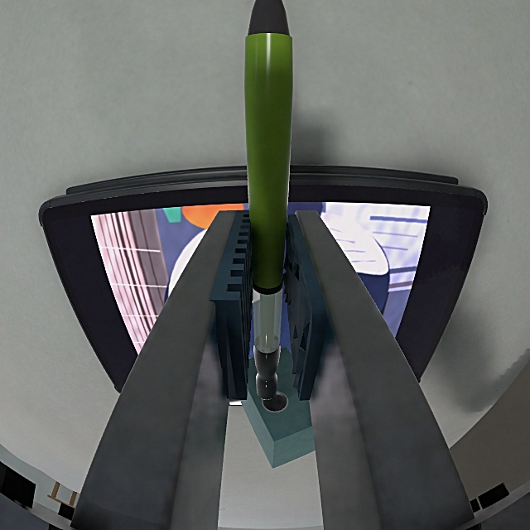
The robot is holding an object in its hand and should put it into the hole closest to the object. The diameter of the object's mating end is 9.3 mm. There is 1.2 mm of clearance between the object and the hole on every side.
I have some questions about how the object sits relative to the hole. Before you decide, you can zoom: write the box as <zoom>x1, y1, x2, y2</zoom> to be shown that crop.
<zoom>220, 330, 320, 430</zoom>
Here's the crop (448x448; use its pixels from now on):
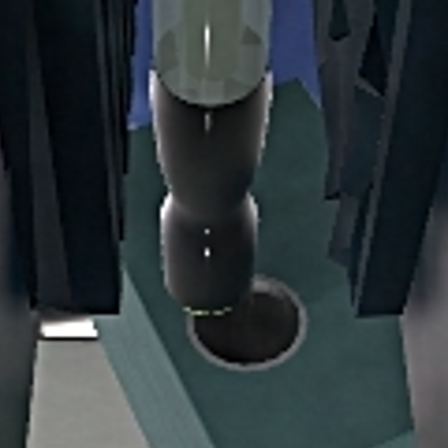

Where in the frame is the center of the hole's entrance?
(246, 321)

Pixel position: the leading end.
(208, 280)

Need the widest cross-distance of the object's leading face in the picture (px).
89 px

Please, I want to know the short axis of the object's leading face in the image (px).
76 px

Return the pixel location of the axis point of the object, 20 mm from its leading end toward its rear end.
(209, 187)

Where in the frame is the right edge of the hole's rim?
(300, 321)

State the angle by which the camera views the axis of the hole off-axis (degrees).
32°

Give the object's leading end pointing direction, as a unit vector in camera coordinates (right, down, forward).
[0.00, 0.80, 0.60]

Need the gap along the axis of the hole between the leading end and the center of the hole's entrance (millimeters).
8.0 mm

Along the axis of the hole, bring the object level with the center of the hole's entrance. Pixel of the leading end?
(208, 319)

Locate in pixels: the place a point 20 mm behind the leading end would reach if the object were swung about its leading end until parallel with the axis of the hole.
(208, 164)

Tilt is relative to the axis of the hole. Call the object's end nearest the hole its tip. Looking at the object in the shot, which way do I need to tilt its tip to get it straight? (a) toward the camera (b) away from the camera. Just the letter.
a

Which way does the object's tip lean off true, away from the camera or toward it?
Away

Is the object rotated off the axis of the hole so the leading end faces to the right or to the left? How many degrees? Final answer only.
0°

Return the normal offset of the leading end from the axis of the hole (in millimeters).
4.2 mm
